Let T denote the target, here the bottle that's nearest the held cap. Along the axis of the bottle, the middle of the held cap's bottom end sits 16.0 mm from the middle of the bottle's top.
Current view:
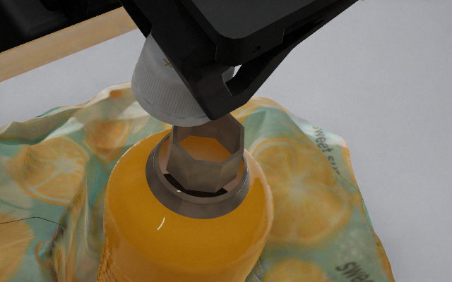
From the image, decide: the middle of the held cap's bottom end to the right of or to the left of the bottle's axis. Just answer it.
left

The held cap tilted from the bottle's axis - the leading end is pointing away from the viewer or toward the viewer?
toward

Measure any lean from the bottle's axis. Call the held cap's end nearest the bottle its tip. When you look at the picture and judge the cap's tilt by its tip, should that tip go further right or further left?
The tip should go further right.

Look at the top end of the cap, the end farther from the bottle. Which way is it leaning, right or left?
Right

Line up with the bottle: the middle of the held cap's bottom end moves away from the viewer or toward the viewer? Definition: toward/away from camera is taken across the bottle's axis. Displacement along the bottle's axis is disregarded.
toward

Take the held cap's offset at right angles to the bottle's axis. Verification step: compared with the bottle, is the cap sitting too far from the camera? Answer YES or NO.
YES
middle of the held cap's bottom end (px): x=177, y=90
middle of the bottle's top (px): x=208, y=135
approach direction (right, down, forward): [-0.16, 0.57, 0.80]
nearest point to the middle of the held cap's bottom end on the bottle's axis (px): x=216, y=106
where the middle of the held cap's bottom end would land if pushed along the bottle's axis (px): x=170, y=119
